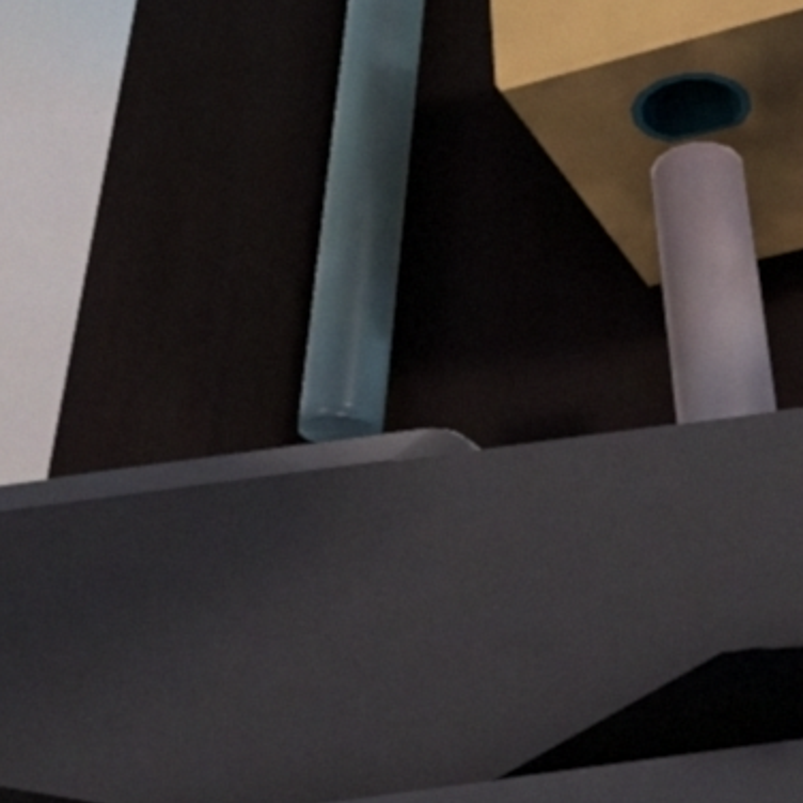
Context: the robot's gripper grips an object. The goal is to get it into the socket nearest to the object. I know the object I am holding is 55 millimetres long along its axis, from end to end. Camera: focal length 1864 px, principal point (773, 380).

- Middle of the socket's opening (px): (691, 109)
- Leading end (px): (697, 169)
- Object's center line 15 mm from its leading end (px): (715, 325)
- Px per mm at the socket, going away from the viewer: 6.7
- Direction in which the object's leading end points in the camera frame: [-0.12, -0.87, 0.48]
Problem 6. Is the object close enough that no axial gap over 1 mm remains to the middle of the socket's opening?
No
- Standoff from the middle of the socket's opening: 7 mm
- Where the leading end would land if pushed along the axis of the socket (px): (688, 98)
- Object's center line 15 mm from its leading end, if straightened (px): (716, 330)
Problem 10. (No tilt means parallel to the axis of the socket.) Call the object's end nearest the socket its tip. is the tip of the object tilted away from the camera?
yes
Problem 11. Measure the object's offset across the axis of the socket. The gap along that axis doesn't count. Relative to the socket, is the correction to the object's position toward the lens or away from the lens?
Away from the lens
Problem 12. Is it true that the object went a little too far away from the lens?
No
